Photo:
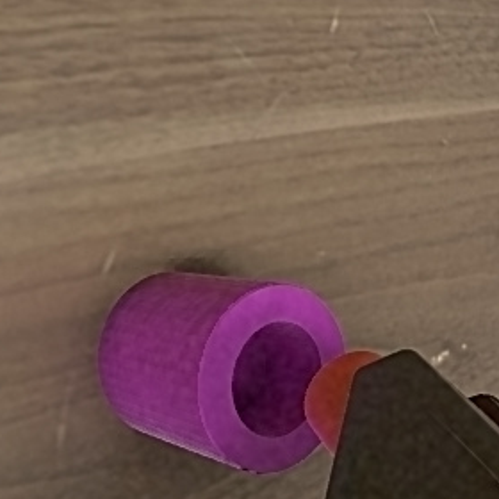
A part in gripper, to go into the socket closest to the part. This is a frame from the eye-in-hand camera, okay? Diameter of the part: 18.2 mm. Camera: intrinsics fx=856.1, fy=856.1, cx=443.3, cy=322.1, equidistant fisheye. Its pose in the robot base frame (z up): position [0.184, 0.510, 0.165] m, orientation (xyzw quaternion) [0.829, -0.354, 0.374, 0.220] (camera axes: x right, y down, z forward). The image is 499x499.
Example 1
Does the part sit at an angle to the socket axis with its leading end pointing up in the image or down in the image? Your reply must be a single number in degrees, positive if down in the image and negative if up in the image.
-24

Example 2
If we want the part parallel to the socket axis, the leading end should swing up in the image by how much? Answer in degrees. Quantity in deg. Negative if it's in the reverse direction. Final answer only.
-24

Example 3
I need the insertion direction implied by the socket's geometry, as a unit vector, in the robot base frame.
[0.00, 0.00, -1.00]

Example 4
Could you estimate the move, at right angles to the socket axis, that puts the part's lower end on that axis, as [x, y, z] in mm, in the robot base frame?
[-0.6, 0.5, 0.0]

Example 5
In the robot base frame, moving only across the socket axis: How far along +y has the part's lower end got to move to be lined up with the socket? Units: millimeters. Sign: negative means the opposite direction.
1

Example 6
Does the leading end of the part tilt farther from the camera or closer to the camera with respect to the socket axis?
farther

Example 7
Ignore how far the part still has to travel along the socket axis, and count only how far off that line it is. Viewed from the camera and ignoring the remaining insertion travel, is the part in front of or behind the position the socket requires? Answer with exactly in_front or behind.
behind

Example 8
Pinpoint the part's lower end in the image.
[350, 394]

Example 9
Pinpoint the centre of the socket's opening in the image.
[278, 379]

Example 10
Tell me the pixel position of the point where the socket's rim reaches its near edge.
[233, 369]

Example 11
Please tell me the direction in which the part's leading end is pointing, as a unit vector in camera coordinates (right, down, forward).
[-0.49, -0.44, 0.75]

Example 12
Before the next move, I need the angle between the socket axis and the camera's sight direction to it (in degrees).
41

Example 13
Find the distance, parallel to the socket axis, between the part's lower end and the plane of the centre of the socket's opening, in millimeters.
19 mm

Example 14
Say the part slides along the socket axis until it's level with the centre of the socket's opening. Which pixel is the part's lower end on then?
[281, 379]
